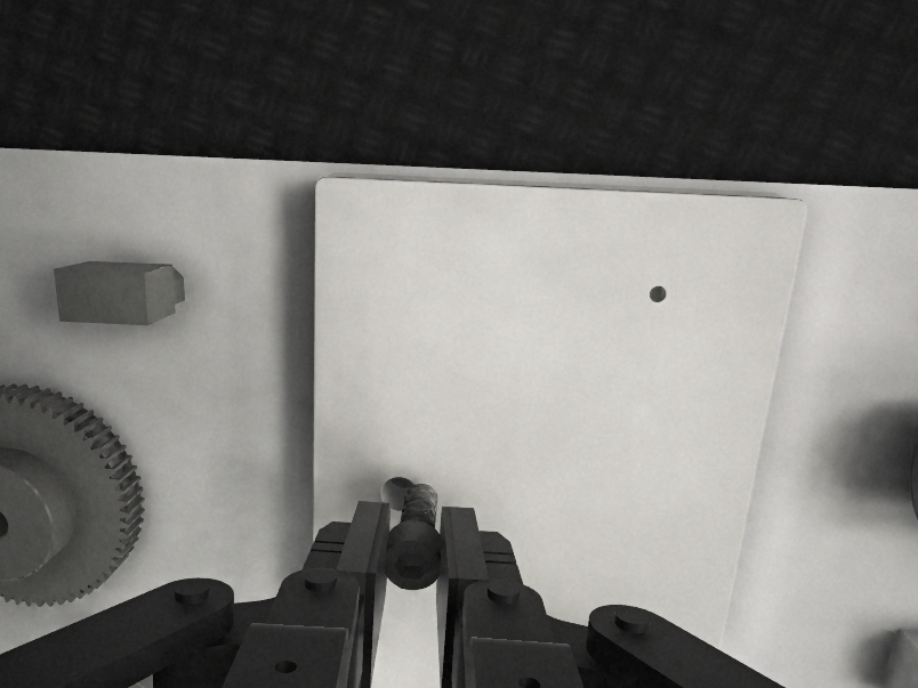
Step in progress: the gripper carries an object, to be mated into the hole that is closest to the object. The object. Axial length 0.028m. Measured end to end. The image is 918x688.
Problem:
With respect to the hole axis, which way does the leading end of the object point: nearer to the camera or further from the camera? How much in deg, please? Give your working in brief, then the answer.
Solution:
If it were straight, the object would be seen about 26° from end-on
It's seen about 30° from end-on
Its back end leans 30 - 26 = 4° further from the camera, so its leading end points nearer to the camera
=> Nearer, 4°
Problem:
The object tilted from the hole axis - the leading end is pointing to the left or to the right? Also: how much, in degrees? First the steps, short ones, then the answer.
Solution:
Leading end at [421, 497]
20 mm back along its center line: [414, 544]
If it were straight, that would be at [414, 537]
The difference has a component of 1.9 px to the right
At about 4.67 px/mm, that's 1.9 / 4.67 = 0.4 mm
Its back end leans asin(0.4 / 20) = 1° that way, so its leading end points to the left
=> Left, 1°
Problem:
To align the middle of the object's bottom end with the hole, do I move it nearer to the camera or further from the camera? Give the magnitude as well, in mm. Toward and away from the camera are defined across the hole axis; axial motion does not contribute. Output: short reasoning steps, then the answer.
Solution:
Leading end at [421, 497], hole at [399, 494]
Gap along the axis ≈ 4.0 mm
Pushed straight in, it lands at [422, 490]
Its miss has a component of 8.5 px nearer to the camera
Scale that way ≈ 3.7 px/mm
Offset = 8.5 / 3.7 = 2.3 mm
=> Further, 2.3 mm
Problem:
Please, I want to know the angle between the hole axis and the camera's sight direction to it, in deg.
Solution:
26°
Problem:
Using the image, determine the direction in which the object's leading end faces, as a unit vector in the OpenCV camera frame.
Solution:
[0.09, -0.36, 0.93]
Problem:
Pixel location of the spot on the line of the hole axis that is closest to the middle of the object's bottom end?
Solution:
[397, 501]
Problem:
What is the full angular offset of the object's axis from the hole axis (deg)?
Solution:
5°
